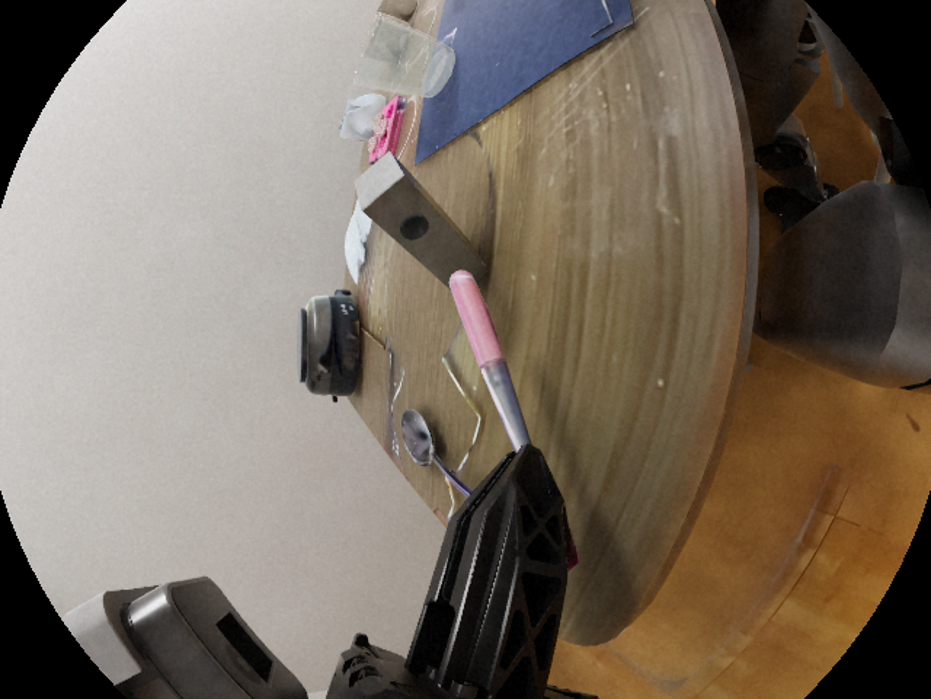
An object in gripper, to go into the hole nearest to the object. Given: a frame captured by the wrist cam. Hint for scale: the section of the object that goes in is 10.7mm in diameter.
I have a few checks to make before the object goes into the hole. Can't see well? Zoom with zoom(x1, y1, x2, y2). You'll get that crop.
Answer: zoom(340, 170, 530, 360)
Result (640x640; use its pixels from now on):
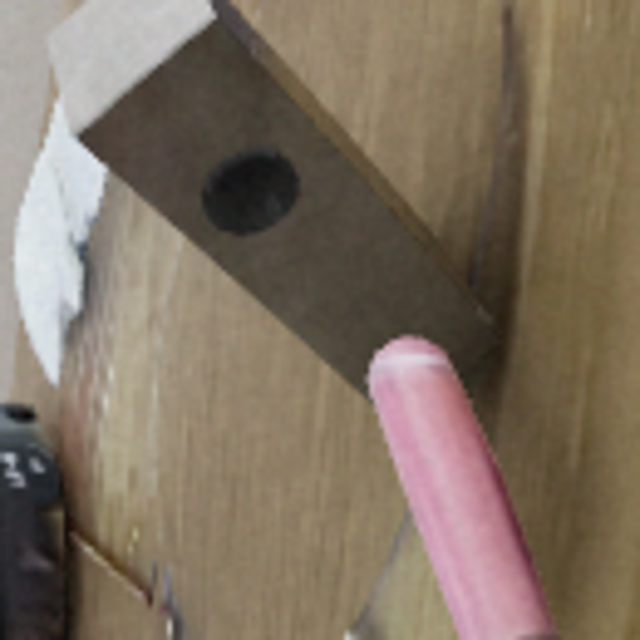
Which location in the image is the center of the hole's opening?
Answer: (250, 192)
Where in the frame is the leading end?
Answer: (400, 350)
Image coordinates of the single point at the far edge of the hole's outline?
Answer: (269, 228)
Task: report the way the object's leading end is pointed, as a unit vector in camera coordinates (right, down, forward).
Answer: [-0.29, -0.85, 0.43]
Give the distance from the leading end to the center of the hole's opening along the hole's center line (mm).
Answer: 33.3 mm
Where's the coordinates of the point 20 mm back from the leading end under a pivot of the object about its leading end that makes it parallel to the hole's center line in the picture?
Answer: (459, 459)
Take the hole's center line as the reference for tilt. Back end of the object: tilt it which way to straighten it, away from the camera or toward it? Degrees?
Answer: Toward the camera, 8°
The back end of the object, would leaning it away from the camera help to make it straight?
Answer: No
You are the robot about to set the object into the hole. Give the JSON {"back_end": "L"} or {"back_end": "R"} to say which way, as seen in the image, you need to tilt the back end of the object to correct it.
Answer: {"back_end": "R"}
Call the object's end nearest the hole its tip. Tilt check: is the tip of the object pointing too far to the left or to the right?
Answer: right
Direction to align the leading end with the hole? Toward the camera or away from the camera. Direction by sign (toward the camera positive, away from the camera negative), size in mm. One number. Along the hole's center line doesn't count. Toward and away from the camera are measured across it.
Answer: +8.9
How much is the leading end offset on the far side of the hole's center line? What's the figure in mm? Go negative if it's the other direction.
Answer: +8.9
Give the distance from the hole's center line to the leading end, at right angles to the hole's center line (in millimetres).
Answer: 11.8 mm
